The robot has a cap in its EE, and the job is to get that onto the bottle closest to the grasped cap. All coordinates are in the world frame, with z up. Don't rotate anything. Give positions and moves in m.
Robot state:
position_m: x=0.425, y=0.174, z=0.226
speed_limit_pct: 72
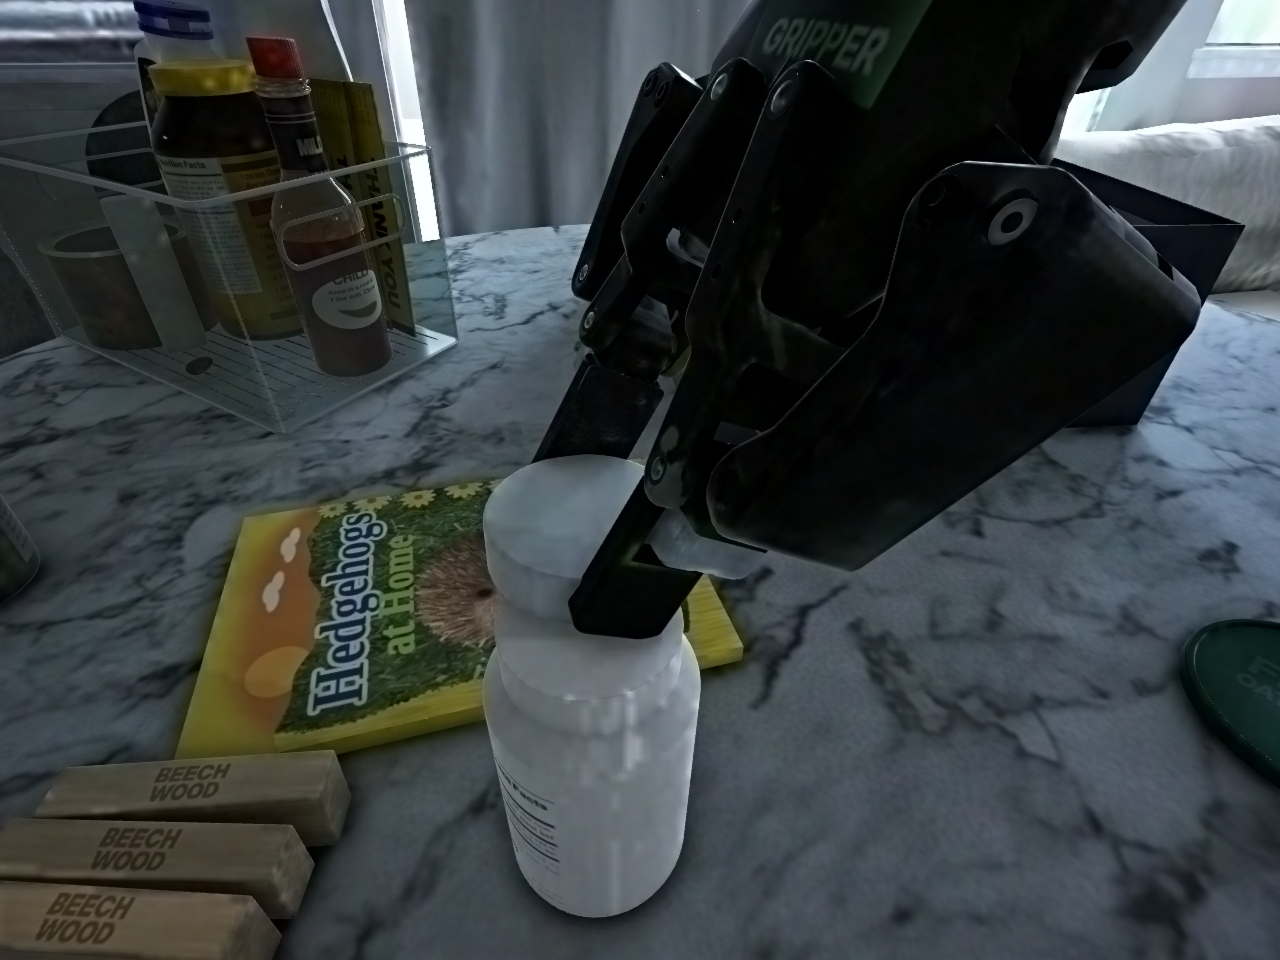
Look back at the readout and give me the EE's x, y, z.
x=0.425, y=0.174, z=0.226
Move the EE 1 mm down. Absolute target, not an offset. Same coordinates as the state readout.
x=0.425, y=0.174, z=0.225
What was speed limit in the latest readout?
72%
